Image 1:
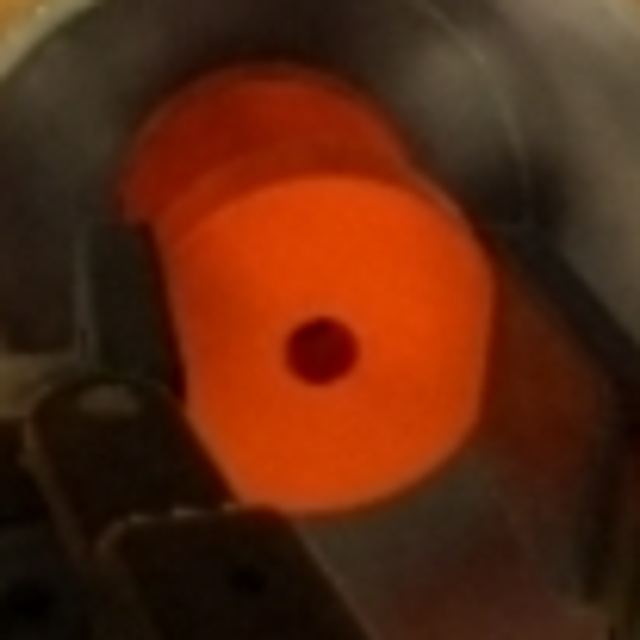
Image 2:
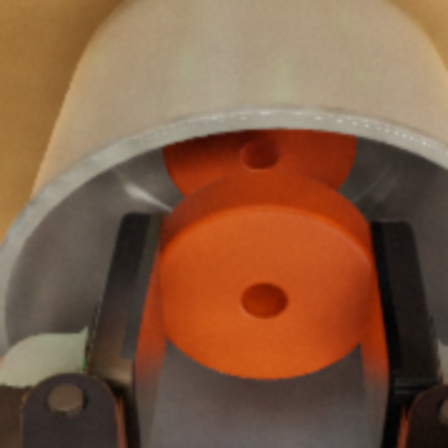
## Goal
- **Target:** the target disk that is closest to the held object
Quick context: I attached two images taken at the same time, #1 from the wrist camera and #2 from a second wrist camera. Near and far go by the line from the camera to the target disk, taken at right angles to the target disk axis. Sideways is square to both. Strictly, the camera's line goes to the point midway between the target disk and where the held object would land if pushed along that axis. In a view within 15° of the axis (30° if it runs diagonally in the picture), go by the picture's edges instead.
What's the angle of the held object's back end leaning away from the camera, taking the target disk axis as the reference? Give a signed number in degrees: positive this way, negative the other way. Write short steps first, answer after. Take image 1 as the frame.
Leading end at [302, 308]
10 mm back along its center line: [320, 352]
If it were straight, that would be at [315, 342]
The difference has a component of 11.1 px farther from the camera
At about 9.59 px/mm, that's 11.1 / 9.59 = 1.2 mm
Its back end leans asin(1.2 / 10) = 7° that way, so its leading end points closer to the camera
Answer: +7
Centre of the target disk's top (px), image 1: [272, 229]
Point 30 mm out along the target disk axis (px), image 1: [305, 314]
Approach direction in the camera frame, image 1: [0.04, -0.28, 0.96]
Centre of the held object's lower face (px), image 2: [265, 261]
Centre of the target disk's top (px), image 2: [259, 153]
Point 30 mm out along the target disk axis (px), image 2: [265, 266]
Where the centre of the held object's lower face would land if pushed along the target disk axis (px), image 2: [260, 154]
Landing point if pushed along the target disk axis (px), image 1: [271, 227]
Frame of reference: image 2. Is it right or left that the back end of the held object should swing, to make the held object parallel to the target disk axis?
Right
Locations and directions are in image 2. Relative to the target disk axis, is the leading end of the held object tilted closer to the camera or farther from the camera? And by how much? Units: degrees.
Farther, 6°
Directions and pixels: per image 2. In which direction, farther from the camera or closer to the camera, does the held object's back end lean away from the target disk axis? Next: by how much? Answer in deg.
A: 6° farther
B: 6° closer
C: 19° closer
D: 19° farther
B
